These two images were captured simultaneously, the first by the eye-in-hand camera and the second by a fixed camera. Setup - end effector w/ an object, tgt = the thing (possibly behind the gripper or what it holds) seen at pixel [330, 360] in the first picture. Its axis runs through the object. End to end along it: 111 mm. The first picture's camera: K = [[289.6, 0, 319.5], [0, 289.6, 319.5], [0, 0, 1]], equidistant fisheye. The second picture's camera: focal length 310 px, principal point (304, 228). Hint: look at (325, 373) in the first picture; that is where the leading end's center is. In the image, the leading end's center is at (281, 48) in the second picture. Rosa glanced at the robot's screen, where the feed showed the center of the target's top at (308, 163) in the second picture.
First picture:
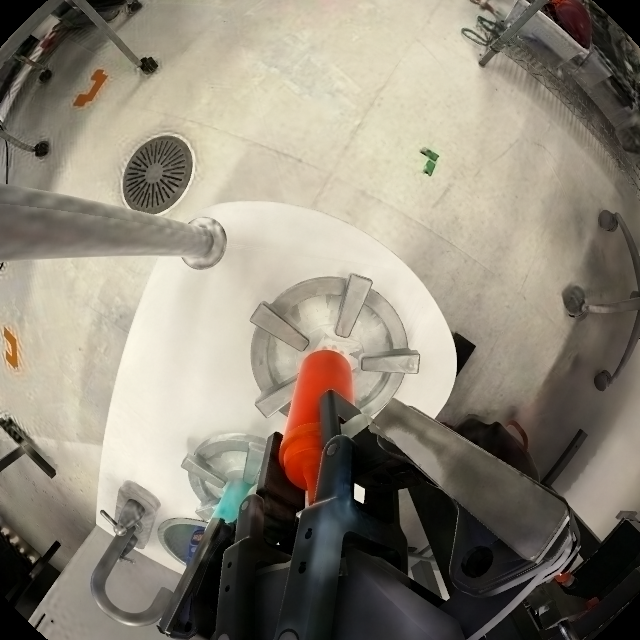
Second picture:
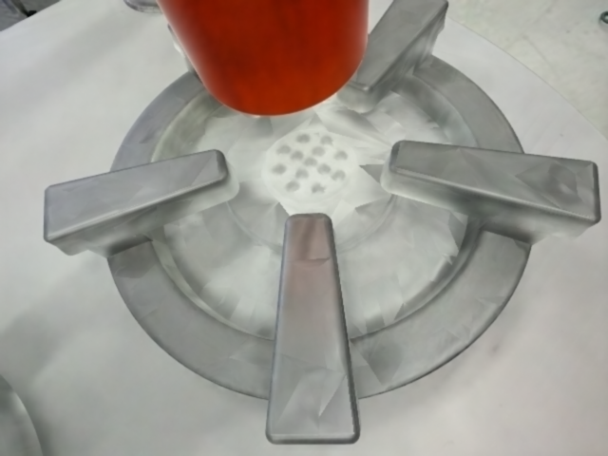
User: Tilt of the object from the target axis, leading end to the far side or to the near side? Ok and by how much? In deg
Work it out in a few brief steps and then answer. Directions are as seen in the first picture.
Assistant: If it were straight, the object would be seen about 21° from end-on
It's seen about 27° from end-on
Its tail end leans 27 - 21 = 6° to the far side, so its leading end points to the near side
=> near side, 6 deg
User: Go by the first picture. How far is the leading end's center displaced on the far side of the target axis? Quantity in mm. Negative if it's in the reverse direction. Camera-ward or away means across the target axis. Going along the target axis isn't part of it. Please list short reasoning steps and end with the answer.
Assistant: The first picture: leading end at (325, 373), target at (330, 360)
The second picture: leading end at (281, 48), target at (308, 163)
Let g be the gap along the axis, d the offset away from the first picture's camera, and s the offset to the right in the first picture
s ≈ -4.5 mm
In the first picture it looks 8.5 mm out along the axis: 0.32 g + 0.95 d + 0.03 s = 8.5
In the second picture it looks 24.2 mm out along the axis: 0.58 g - 0.78 d - 0.22 s = 24.2
Solving: g = 36.0 mm, d = -3.0 mm
=> -3.0
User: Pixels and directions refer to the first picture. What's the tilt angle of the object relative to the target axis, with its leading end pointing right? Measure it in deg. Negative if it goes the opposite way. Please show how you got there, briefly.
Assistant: Leading end at (325, 373)
50 mm back along its center line: (324, 415)
If it were straight, that would be at (327, 406)
The difference has a component of 4.6 px left
At about 1.89 px/mm, that's 4.6 / 1.89 = 2.4 mm
Its tail end leans asin(2.4 / 50) = 3° that way, so its leading end points right
=> 3
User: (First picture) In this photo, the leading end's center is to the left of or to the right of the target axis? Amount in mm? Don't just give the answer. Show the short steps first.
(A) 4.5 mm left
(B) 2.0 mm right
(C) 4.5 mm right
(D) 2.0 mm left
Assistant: Leading end at (325, 373), target at (330, 360)
Gap along the axis ≈ 35.7 mm
Pushed straight on, it lands at (324, 357)
Its miss has a component of 5.6 px left
Scale that way ≈ 1.24 px/mm
Offset = 5.6 / 1.24 = 4.5 mm
=> A
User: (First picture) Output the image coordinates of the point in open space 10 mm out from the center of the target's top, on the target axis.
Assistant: (330, 364)
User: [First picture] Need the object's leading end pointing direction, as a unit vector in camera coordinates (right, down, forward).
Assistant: [0.03, -0.29, 0.96]
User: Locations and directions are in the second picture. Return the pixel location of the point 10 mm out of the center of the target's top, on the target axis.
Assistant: (306, 142)
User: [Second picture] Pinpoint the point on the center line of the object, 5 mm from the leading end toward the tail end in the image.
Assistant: (275, 26)
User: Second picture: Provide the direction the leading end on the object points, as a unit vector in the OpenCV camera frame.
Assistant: [0.14, 0.32, 0.94]
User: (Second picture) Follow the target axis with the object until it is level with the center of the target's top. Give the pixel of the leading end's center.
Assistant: (296, 154)
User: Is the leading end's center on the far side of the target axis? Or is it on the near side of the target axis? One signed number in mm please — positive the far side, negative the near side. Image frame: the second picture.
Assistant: 4.2
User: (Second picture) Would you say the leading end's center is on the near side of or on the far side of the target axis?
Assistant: far side
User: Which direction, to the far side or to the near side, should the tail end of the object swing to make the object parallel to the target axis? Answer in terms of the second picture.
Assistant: far side
